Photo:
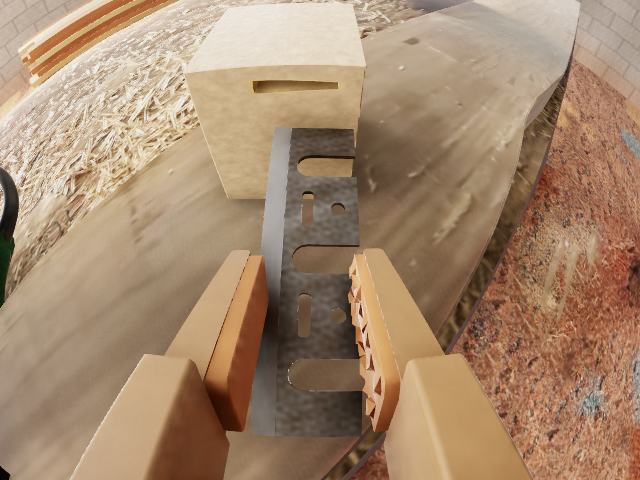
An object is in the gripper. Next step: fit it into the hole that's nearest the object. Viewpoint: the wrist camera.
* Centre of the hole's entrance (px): [295, 86]
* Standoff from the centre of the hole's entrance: 10.0 mm
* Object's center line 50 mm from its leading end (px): [308, 291]
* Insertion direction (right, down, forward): [0.01, -0.88, 0.48]

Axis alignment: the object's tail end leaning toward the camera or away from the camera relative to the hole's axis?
Away

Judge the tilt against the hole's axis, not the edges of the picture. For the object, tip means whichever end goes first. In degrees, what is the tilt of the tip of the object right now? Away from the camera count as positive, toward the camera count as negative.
-6°
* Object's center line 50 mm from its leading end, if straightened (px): [307, 284]
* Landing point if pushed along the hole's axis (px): [314, 110]

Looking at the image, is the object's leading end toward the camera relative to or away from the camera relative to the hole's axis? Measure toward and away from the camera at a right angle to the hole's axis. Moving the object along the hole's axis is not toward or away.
Away

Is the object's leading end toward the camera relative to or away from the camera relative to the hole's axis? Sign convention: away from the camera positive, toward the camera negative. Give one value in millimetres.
+9.3
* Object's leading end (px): [313, 129]

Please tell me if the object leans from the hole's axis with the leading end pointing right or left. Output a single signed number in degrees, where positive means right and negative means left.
-1

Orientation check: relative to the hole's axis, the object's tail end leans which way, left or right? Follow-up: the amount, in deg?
Right, 1°
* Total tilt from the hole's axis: 6°
